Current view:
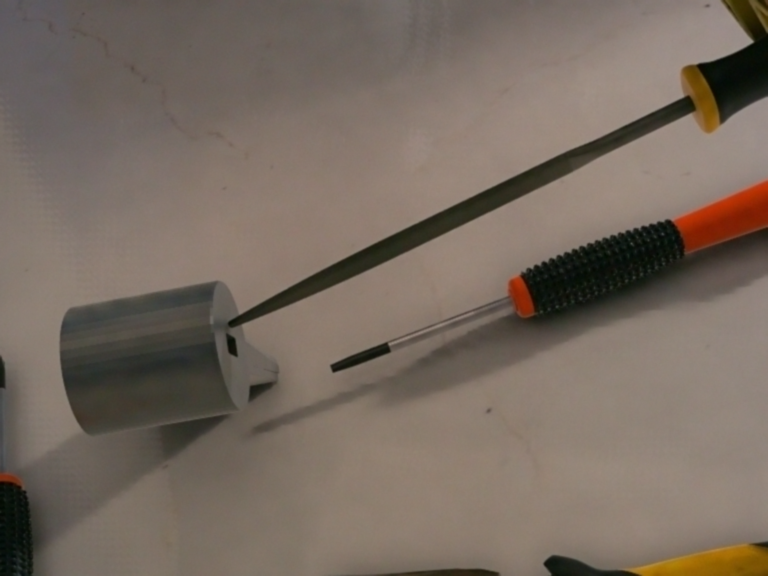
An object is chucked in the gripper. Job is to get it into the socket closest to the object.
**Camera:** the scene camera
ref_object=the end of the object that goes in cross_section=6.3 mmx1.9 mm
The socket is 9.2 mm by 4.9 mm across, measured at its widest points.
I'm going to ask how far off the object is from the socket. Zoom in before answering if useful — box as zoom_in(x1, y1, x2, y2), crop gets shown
zoom_in(190, 250, 360, 420)
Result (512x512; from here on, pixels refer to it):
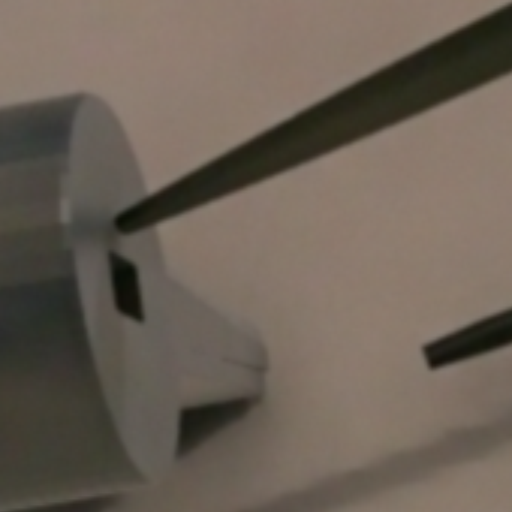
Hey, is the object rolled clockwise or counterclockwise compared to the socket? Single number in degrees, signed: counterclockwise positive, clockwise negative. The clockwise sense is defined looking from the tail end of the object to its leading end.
-13
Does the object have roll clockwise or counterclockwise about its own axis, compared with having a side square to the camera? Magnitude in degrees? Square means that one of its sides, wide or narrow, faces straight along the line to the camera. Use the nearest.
clockwise, 27°
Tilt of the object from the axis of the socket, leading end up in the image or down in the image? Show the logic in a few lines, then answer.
Leading end at [118, 227]
20 mm back along its center line: [351, 115]
If it were straight, that would be at [373, 181]
The difference has a component of 69.1 px up in the image
At about 13.22 px/mm, that's 69.1 / 13.22 = 5.2 mm
Its tail end leans asin(5.2 / 20) = 15° that way, so its leading end points down in the image
Final answer: down
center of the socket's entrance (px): [126, 287]
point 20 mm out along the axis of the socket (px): [381, 242]
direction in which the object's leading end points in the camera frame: [-0.90, 0.43, 0.11]
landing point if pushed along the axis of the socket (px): [114, 227]
